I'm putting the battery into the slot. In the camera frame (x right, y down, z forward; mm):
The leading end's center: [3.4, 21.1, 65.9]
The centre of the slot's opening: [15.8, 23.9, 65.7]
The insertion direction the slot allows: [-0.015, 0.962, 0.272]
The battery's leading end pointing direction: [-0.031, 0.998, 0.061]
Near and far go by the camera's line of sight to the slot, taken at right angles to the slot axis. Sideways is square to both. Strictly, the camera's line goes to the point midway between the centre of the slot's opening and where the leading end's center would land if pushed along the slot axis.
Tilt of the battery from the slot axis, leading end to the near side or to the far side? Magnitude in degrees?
near side, 12°
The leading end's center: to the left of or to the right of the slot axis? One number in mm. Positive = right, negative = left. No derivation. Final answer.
-12.4
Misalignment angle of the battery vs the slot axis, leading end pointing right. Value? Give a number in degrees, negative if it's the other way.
+1
